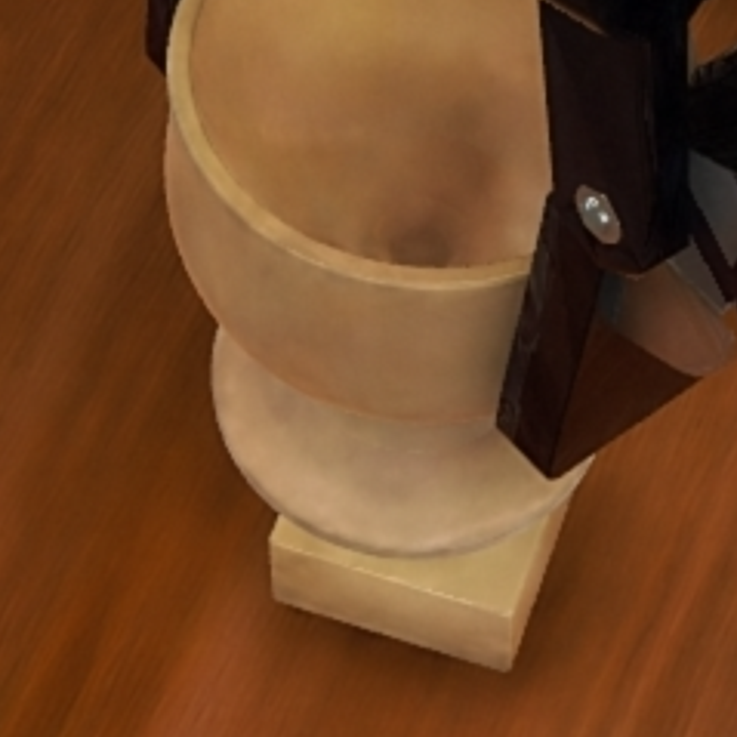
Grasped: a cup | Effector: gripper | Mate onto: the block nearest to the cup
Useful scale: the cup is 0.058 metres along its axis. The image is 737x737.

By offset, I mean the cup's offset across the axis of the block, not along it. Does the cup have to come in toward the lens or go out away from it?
out

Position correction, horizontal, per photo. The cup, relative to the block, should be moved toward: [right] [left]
Right

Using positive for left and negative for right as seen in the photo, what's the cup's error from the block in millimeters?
+3 mm

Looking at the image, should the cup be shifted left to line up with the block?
No
